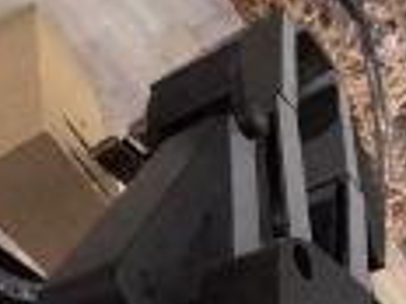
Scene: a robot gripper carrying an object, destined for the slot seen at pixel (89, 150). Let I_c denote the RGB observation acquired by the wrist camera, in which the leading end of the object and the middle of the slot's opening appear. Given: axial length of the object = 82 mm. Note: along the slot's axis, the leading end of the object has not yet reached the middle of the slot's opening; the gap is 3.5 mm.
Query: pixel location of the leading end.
(115, 174)

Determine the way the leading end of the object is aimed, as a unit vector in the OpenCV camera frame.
[-0.82, 0.49, 0.29]

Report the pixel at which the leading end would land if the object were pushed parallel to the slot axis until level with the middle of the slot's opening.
(106, 180)

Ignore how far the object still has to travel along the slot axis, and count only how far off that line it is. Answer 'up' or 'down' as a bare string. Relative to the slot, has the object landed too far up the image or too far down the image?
down

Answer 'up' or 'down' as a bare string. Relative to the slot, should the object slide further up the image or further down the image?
up

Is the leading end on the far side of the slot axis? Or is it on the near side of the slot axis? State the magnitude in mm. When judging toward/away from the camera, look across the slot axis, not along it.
Unclear from this view: probably between 20 mm to the near side and 3 mm to the far side. A closer look or another angle would help.

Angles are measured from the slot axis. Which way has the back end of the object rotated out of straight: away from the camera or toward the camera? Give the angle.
Toward the camera, 21°
